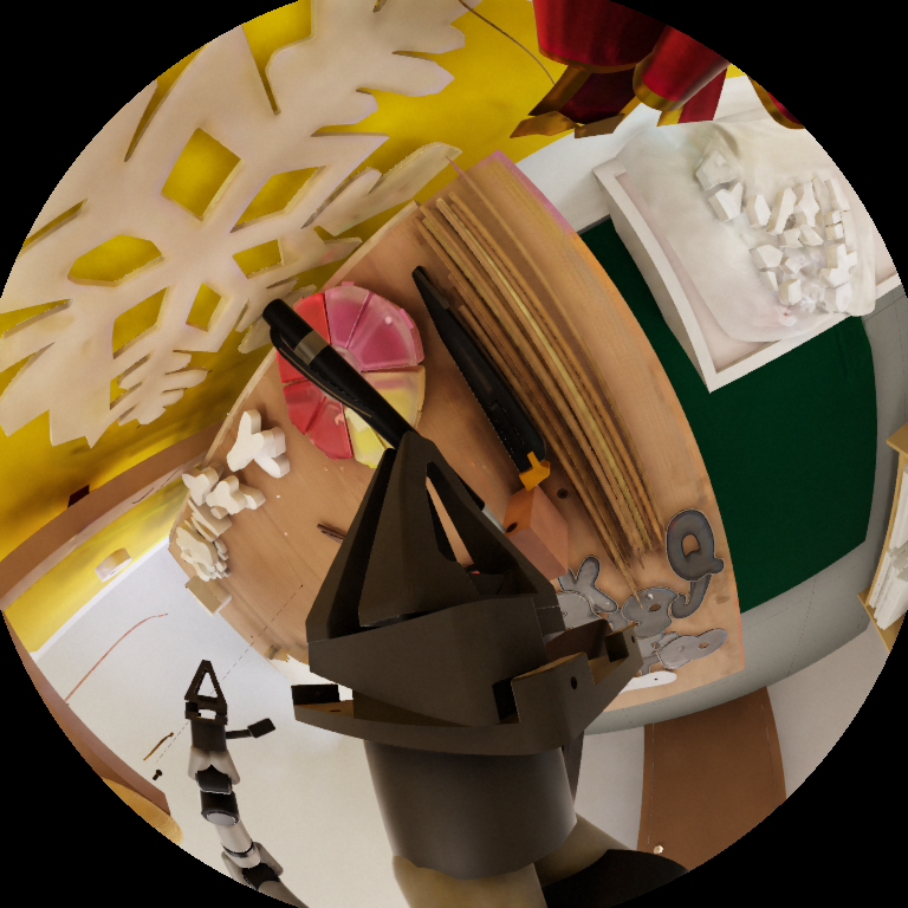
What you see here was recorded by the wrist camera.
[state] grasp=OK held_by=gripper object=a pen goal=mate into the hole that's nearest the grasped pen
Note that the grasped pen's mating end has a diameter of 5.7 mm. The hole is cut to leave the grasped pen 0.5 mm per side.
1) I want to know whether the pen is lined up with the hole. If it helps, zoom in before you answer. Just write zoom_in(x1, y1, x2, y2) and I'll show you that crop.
zoom_in(440, 480, 560, 600)
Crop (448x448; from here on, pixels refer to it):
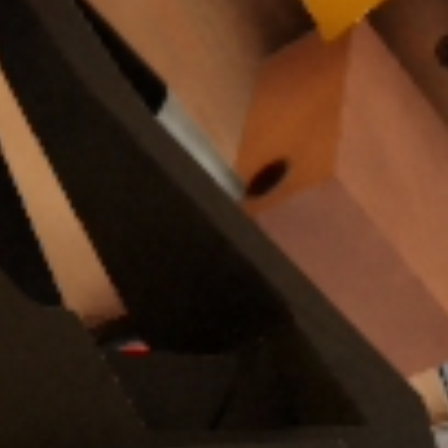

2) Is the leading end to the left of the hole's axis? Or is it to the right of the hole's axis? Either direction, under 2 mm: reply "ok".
Left

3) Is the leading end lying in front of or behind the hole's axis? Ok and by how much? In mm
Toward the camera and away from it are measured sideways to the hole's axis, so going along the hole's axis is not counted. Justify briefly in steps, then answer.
Leading end at [240, 197], hole at [266, 178]
Gap along the axis ≈ 1.6 mm
Pushed straight in, it lands at [248, 205]
Its miss has a component of 8.2 px toward the viewer
Scale that way ≈ 3.12 px/mm
Offset = 8.2 / 3.12 = 2.6 mm
Answer: In front, 2.6 mm

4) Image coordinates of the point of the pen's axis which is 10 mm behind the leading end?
[194, 153]

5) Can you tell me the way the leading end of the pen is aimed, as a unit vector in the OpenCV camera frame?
[0.67, 0.66, 0.33]

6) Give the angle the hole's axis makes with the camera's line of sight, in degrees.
65°
